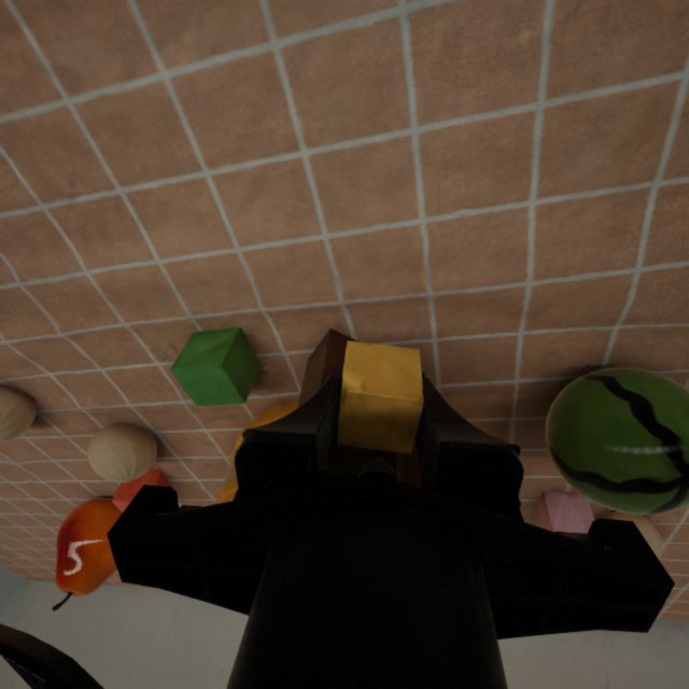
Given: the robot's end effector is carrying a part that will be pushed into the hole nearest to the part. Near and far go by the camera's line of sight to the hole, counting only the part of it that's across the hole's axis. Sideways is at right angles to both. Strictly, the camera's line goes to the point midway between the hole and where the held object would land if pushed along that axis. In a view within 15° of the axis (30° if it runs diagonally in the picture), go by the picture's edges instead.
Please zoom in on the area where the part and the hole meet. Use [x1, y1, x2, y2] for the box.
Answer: [300, 370, 460, 530]
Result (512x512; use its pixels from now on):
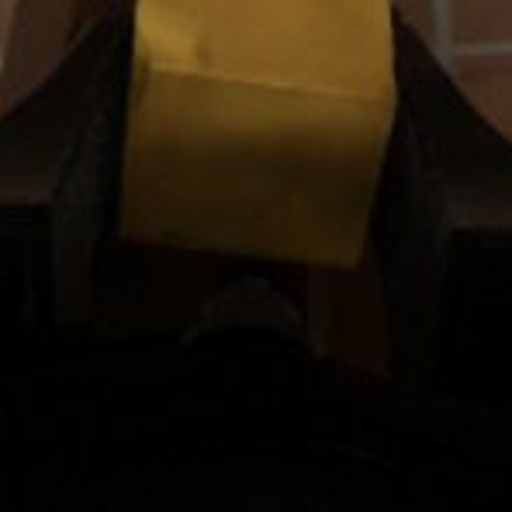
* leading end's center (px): [240, 164]
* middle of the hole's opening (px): [209, 192]
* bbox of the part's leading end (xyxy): [117, 71, 357, 272]
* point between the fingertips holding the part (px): [249, 89]
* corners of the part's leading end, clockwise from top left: [140, 71], [348, 95], [357, 272], [117, 244]
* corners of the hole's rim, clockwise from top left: [119, 58], [306, 138], [306, 339], [92, 257]
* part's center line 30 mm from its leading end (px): [265, 18]
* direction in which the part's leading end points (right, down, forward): [-0.07, 0.79, 0.61]
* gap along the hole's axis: 9 mm
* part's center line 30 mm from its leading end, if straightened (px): [356, 58]
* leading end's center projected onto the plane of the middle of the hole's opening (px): [208, 194]
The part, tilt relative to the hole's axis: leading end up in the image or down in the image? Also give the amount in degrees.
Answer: down, 24°
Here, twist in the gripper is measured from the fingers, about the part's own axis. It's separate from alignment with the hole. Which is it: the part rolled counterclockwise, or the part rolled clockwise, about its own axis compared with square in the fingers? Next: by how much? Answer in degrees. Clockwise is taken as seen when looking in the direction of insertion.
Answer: 0°
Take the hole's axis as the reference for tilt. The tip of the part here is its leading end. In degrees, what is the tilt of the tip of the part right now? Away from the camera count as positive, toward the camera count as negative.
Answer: +10°
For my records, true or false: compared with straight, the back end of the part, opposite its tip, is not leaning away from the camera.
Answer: True
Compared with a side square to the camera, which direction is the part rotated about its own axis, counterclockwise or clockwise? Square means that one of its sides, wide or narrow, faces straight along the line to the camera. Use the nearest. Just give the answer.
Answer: counterclockwise
